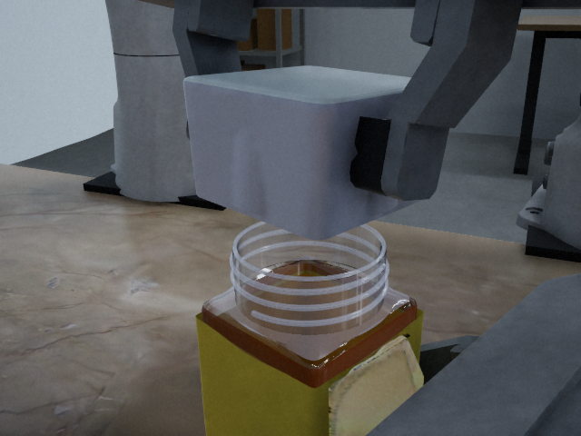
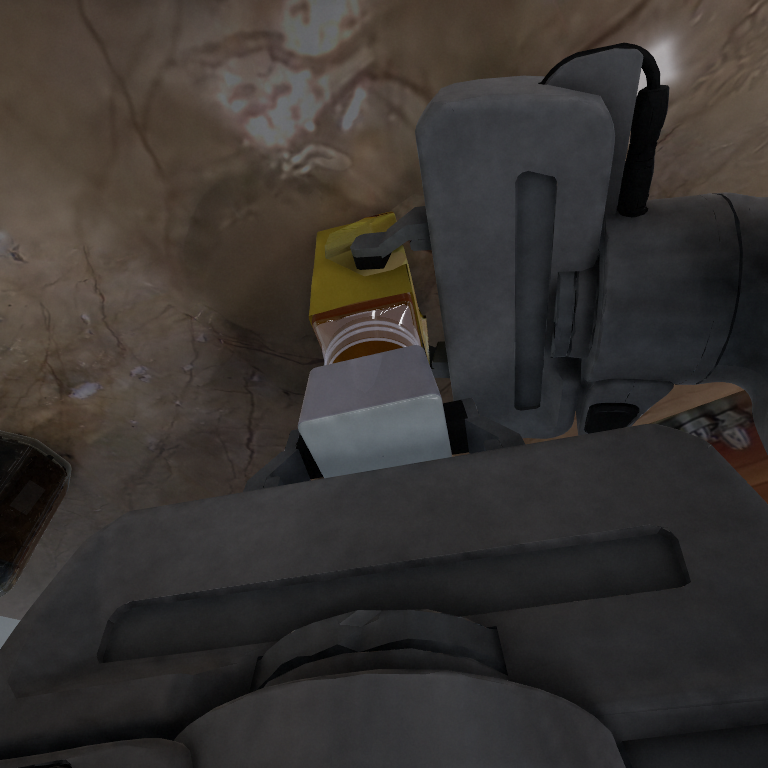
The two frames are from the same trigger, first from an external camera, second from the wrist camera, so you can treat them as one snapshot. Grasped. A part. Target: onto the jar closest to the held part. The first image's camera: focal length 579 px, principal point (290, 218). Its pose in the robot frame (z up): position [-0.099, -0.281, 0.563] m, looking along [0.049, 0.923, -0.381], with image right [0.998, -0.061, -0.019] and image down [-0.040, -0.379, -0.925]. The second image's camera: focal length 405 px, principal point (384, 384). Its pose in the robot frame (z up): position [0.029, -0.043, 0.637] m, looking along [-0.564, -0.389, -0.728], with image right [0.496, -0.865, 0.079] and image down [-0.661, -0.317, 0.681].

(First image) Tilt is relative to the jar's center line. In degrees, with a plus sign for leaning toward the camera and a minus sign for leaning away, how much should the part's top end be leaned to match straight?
+2°

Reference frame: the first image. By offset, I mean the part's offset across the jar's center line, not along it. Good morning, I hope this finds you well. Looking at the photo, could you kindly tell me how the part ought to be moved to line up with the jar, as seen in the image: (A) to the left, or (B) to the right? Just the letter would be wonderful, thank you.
A

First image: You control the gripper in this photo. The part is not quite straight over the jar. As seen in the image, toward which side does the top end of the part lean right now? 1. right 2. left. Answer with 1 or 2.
1

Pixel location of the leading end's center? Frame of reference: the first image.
(311, 196)

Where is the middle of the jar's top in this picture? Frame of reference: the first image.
(309, 241)

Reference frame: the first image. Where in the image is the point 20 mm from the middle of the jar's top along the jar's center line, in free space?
(308, 181)

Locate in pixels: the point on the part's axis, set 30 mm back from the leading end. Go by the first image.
(314, 95)

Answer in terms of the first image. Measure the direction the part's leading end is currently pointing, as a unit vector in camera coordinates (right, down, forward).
[-0.02, 0.94, 0.35]

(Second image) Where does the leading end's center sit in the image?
(377, 398)

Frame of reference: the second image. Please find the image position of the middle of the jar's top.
(374, 377)

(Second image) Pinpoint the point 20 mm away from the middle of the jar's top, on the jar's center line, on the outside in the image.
(377, 406)

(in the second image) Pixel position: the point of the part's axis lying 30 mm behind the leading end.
(382, 447)

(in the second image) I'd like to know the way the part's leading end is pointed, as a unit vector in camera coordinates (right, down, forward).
[-0.07, -0.64, 0.76]

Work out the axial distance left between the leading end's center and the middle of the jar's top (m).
0.0152 m

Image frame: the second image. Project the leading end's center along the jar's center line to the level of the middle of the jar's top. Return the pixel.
(375, 376)

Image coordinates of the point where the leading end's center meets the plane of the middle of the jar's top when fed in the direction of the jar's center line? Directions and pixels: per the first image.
(311, 241)
